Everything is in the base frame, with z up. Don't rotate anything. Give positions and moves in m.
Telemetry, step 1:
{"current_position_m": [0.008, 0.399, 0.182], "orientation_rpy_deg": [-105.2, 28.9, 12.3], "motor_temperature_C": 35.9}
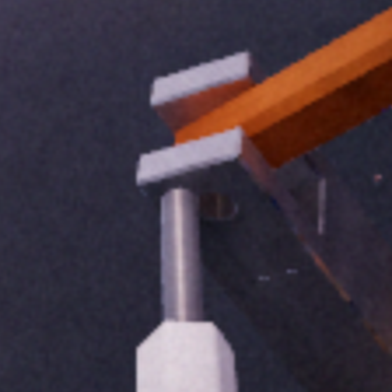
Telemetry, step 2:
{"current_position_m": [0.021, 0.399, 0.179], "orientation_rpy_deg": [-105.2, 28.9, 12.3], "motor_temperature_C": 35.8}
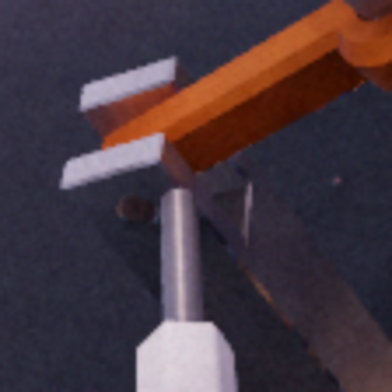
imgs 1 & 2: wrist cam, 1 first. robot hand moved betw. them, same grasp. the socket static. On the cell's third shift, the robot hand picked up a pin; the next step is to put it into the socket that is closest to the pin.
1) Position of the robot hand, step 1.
[0.008, 0.399, 0.182]
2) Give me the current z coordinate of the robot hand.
0.179 m
